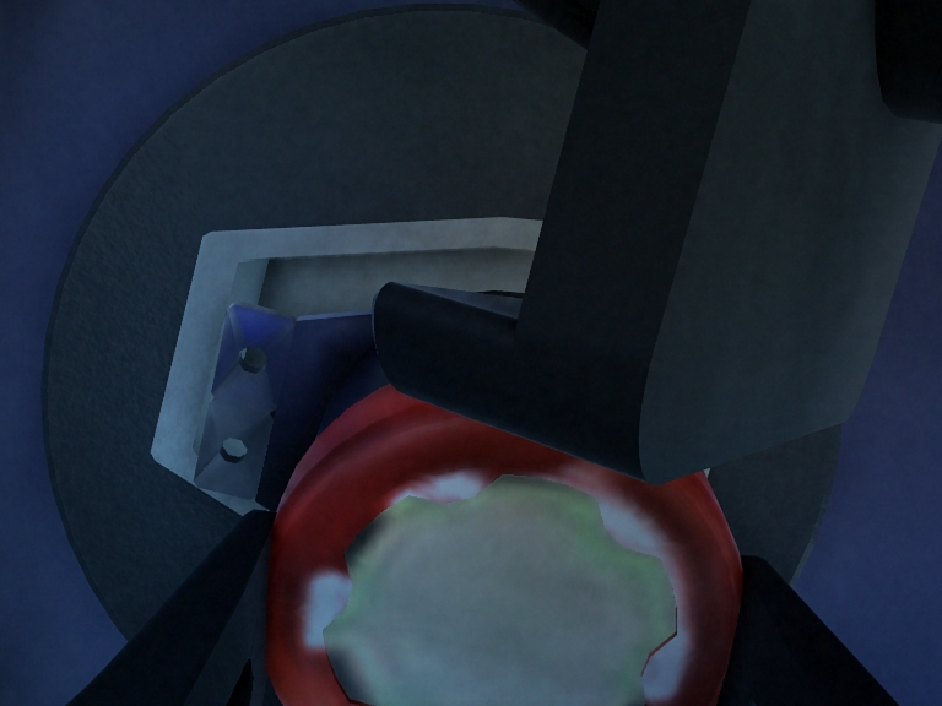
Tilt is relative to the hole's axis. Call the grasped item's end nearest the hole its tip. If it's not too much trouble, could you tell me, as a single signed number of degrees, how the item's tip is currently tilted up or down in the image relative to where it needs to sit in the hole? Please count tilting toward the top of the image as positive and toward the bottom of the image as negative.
+13°

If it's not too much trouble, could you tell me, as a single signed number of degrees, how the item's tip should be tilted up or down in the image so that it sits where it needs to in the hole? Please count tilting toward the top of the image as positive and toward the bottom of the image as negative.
-13°

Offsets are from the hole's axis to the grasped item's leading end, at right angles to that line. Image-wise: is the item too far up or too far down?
Too far down
